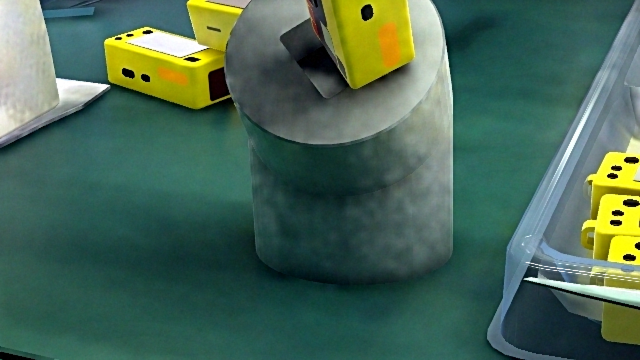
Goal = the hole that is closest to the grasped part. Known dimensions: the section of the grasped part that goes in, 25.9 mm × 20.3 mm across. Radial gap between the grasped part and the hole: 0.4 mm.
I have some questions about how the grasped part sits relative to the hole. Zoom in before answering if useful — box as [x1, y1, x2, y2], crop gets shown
[250, 0, 520, 270]
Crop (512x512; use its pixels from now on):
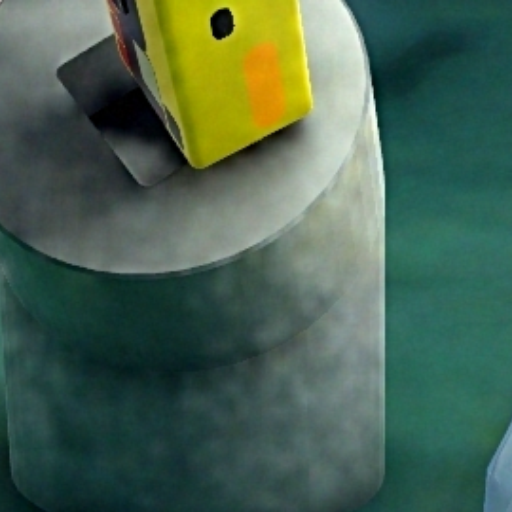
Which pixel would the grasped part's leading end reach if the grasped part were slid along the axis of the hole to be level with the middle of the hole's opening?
(217, 91)
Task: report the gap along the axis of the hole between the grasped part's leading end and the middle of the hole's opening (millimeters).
1.4
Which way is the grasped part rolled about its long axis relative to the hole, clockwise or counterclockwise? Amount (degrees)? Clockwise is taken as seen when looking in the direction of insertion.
4.7 degrees clockwise
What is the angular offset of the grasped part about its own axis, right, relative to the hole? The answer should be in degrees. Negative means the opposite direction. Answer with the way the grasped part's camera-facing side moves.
-4.7
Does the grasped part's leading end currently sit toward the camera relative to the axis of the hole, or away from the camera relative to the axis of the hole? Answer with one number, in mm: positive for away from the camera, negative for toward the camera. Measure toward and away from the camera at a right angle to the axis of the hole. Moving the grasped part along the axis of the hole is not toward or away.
-2.6
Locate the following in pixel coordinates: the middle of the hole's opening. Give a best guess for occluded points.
(157, 92)
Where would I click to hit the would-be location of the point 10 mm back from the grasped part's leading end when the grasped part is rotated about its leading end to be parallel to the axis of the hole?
(206, 47)
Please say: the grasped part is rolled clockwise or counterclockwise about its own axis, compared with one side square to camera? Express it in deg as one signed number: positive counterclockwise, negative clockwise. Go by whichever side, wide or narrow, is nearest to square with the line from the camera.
18.6
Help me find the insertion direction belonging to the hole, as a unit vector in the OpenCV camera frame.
[0.17, 0.47, 0.87]
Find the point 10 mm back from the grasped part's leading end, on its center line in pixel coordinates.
(208, 46)
